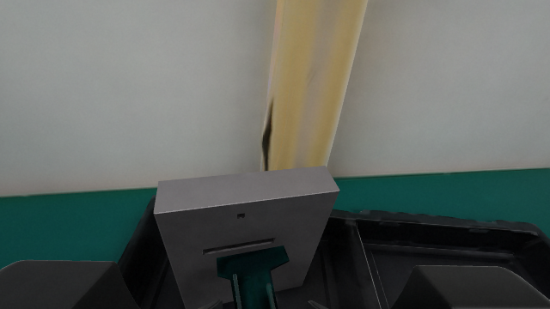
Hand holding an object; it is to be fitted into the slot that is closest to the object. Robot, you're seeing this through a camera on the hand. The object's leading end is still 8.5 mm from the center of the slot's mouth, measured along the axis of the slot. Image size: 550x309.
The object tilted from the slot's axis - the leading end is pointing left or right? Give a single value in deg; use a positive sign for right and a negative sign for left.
0
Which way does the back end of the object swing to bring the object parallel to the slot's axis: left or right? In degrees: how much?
0°
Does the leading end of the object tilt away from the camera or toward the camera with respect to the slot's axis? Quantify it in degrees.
toward, 1°
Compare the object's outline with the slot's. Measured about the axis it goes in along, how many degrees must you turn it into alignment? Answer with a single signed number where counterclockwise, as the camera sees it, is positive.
-3 degrees
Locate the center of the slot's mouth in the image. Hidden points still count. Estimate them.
(240, 246)
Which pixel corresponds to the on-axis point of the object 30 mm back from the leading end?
(259, 297)
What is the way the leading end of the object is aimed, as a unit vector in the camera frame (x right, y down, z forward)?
[-0.25, -0.64, 0.73]
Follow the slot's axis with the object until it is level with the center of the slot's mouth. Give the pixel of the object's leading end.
(248, 240)
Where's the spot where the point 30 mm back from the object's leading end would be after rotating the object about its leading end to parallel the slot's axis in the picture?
(259, 296)
